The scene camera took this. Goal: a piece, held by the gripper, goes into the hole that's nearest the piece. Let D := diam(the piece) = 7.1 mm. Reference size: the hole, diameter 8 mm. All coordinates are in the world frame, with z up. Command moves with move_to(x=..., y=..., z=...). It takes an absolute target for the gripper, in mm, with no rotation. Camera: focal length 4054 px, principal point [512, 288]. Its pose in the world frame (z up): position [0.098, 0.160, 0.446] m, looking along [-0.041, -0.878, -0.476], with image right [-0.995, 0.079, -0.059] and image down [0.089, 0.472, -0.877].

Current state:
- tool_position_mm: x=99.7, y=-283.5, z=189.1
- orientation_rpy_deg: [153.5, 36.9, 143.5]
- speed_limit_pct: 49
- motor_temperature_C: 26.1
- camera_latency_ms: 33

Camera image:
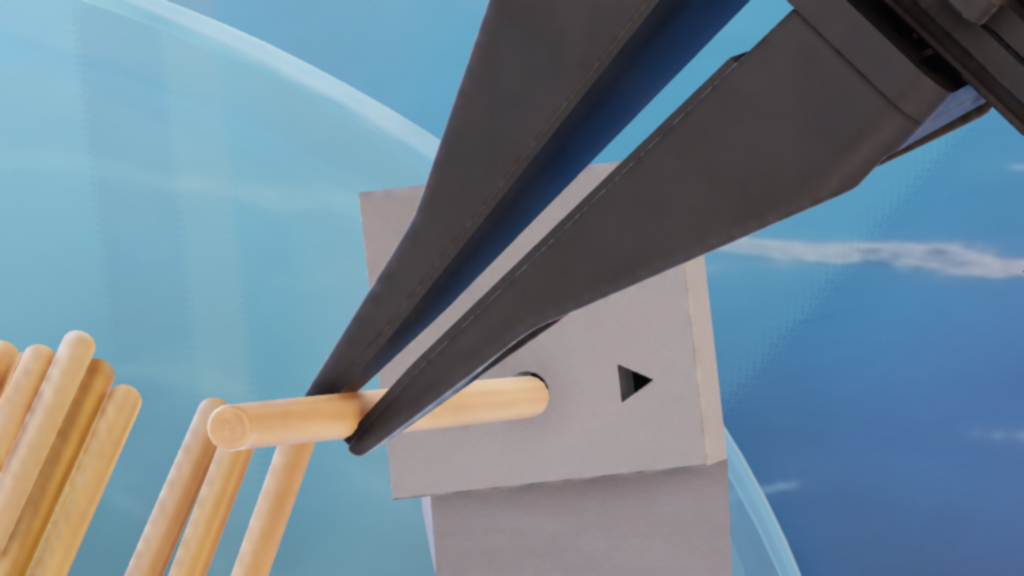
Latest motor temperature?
26.1 C

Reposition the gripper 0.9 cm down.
move_to(x=99.7, y=-283.5, z=180.1)

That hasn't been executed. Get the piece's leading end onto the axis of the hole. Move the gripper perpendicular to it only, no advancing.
move_to(x=103.2, y=-284.2, z=189.2)
